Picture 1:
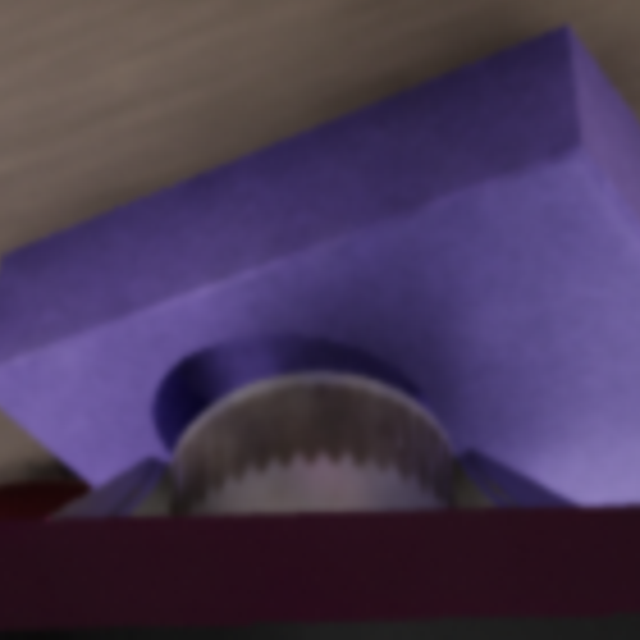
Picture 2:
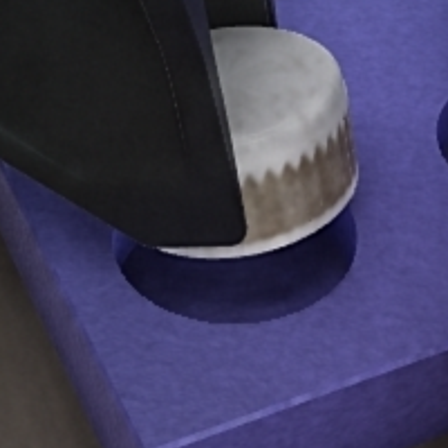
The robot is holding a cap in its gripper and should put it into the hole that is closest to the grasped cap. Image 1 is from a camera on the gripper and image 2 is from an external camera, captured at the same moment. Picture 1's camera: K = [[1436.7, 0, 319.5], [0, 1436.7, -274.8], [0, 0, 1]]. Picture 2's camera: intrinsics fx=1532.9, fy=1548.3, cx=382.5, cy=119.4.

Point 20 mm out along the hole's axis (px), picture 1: (276, 618)
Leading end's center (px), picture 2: (238, 185)
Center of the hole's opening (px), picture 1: (293, 424)
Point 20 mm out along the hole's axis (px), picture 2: (236, 109)
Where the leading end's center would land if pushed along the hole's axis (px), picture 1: (316, 425)
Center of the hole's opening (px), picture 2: (235, 234)
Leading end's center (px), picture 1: (312, 478)
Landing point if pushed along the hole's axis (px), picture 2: (238, 220)
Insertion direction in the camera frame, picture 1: [0.06, -0.52, 0.85]
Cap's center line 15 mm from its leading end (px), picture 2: (220, 82)
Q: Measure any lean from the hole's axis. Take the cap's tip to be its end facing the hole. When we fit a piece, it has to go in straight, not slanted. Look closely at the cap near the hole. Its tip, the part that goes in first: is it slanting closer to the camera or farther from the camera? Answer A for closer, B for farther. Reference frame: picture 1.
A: B
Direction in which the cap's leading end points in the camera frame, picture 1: [-0.04, -0.38, 0.93]
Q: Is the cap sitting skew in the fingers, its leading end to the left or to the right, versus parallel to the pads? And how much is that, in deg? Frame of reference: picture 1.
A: Unclear from this view: somewhere between 15° left and 15° right. I'd look again from closer, or from another side.
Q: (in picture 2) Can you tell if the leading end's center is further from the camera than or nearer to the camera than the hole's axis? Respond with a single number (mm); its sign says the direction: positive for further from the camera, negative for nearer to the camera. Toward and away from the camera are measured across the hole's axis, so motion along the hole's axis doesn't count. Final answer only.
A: 2.5
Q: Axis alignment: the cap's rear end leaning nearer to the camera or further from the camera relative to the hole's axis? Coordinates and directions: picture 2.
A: Further
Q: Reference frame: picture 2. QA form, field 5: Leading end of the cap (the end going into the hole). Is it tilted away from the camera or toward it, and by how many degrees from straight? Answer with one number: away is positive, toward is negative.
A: -7°
